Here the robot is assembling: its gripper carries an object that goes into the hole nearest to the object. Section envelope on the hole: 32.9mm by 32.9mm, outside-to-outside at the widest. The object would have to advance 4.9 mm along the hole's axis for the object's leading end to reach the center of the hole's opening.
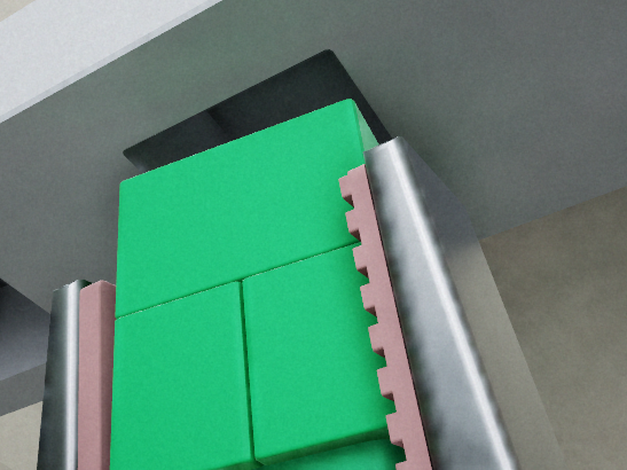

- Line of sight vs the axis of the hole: 44°
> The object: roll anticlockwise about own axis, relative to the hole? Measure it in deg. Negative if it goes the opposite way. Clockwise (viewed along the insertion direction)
-7
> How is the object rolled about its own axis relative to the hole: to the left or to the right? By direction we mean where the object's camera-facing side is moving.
Right
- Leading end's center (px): (283, 205)
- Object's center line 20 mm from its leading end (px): (298, 338)
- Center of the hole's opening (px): (286, 181)
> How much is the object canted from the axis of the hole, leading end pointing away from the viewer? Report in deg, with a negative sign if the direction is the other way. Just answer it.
-9
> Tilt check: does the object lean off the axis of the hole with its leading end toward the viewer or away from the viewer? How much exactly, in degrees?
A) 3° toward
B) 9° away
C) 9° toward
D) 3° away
C
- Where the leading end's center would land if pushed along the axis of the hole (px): (284, 180)
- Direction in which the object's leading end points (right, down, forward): [-0.11, -0.81, 0.58]
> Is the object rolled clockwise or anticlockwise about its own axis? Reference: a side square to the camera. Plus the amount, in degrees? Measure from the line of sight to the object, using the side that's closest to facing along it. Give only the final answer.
21° anticlockwise
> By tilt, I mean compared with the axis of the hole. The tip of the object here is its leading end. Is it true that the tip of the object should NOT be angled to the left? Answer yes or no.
yes
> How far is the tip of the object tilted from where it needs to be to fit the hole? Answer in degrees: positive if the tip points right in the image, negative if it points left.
-6°
